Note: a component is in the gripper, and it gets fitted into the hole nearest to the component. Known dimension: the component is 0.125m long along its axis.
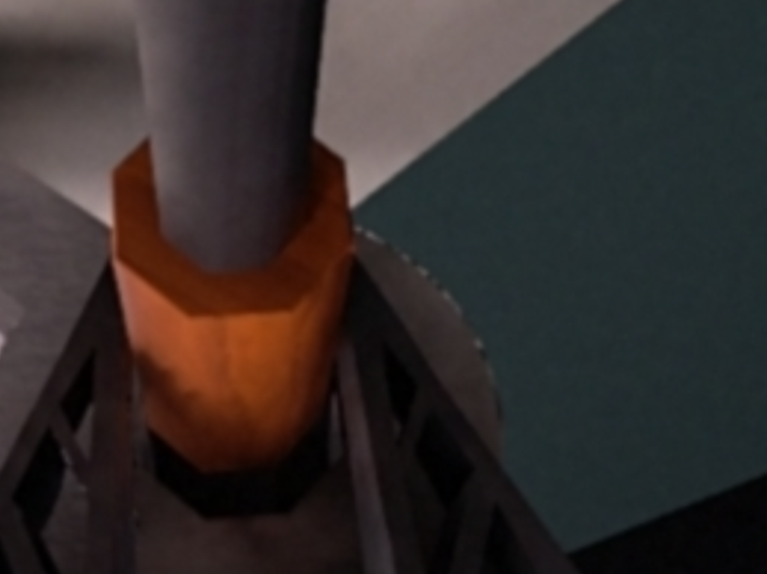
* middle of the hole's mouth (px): [240, 422]
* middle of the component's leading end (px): [233, 387]
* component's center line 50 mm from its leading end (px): [230, 126]
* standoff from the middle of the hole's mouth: 1.3 mm
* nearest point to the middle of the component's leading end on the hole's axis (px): [240, 417]
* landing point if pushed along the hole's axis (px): [233, 392]
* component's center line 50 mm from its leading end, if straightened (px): [213, 60]
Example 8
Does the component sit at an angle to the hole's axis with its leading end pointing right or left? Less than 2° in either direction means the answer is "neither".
neither
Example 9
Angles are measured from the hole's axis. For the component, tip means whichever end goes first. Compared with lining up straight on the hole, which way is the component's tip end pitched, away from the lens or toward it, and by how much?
Away from the lens, 6°
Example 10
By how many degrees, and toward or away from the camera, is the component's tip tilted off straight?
6 degrees, away from the camera.
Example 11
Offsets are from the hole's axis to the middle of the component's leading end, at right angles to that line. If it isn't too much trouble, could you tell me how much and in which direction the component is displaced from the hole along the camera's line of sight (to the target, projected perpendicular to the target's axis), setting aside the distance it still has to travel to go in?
3.3 mm away from the camera
